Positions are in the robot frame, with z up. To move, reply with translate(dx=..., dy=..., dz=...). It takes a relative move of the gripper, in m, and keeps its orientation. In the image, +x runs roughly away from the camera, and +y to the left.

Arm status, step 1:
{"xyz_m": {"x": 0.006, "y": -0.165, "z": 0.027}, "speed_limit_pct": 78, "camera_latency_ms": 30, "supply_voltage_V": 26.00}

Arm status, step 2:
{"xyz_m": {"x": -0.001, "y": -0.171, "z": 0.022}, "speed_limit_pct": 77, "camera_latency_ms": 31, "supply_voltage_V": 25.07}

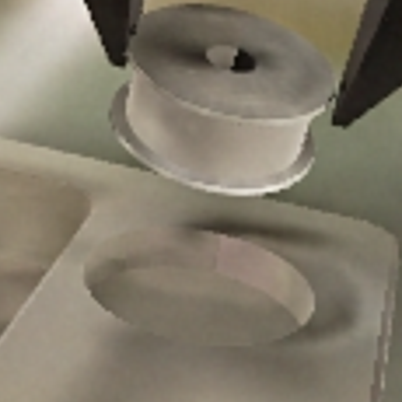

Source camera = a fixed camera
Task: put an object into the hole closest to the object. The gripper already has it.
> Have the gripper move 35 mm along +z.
translate(dx=0.000, dy=0.000, dz=0.035)
